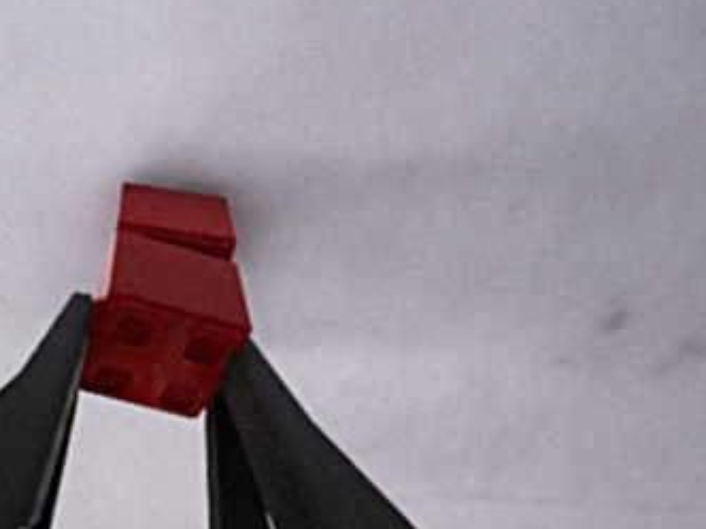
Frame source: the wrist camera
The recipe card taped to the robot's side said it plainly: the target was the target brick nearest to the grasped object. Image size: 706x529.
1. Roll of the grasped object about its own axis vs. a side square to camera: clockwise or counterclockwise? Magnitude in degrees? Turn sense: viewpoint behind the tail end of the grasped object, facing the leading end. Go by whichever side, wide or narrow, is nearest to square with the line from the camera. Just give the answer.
Clockwise, 19°
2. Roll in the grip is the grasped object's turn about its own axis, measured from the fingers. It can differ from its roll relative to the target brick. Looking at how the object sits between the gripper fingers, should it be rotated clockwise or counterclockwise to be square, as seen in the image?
Counterclockwise
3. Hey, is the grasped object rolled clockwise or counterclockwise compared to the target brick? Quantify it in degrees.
Clockwise, 9°
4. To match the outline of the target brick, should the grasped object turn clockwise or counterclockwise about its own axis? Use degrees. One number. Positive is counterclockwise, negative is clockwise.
9
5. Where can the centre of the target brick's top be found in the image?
[166, 282]
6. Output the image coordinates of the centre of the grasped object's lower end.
[157, 291]
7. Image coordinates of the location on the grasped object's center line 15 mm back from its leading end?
[157, 342]
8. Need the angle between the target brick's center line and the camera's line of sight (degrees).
43°
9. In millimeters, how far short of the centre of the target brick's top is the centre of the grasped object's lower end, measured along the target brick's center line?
3.4 mm
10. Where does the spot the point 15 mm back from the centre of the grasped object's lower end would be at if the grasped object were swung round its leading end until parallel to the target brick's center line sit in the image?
[157, 341]
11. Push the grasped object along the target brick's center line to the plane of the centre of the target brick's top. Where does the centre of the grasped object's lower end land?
[157, 281]
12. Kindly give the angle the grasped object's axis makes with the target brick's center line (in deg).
0°
